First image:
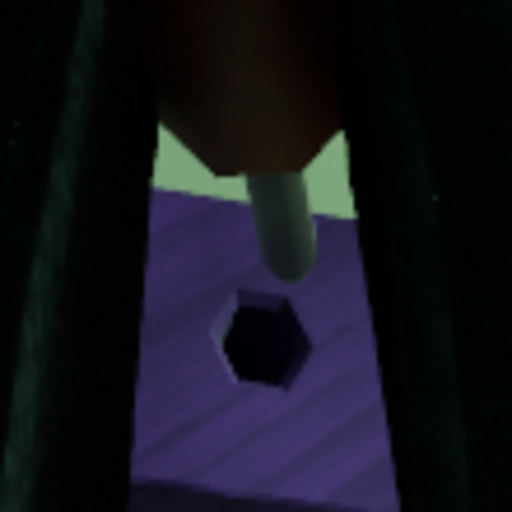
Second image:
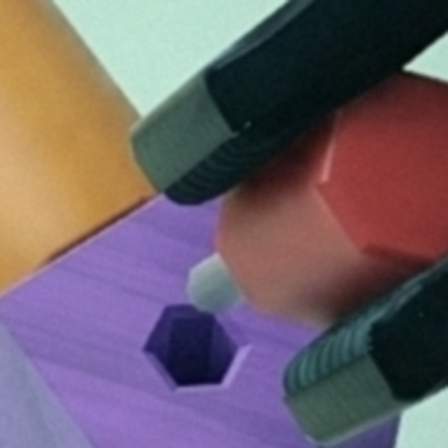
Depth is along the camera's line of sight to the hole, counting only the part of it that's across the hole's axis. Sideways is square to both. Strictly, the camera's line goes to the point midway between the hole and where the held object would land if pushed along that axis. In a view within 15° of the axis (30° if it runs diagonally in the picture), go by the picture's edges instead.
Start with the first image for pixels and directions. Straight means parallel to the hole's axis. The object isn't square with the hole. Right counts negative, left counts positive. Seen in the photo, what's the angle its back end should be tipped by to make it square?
-16°

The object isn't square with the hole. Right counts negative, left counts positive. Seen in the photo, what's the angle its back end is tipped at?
16°

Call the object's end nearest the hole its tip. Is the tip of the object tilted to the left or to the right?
The tip is tilted to the right.

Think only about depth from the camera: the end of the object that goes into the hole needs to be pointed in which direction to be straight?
Toward the camera

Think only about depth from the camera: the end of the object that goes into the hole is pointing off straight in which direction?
Away from the camera
